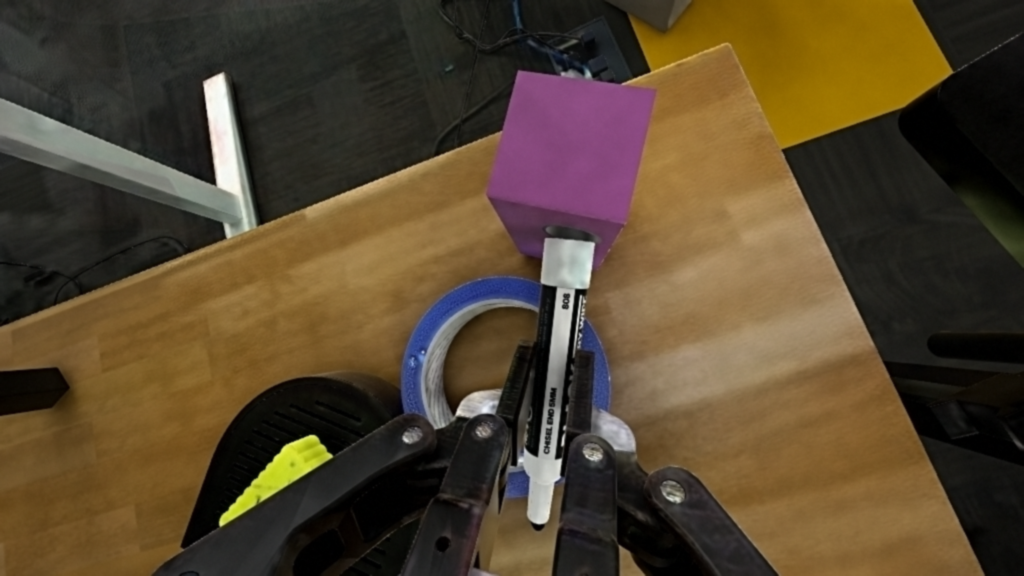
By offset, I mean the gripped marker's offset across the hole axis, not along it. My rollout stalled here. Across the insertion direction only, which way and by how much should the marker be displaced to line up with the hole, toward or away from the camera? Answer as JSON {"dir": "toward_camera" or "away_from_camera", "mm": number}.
{"dir": "away_from_camera", "mm": 3}
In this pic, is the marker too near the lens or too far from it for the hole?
Too near
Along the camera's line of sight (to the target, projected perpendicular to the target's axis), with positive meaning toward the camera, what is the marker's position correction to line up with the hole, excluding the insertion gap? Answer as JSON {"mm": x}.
{"mm": -3}
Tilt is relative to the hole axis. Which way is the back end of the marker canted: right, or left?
It's canted right.
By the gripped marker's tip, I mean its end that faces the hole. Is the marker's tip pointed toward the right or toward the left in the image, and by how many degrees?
Toward the left, 7°
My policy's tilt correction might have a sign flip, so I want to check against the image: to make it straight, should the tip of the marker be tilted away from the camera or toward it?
The tip should be tilted away from the camera.
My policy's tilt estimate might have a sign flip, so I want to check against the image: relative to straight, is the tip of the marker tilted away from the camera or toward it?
The tip is tilted toward the camera.
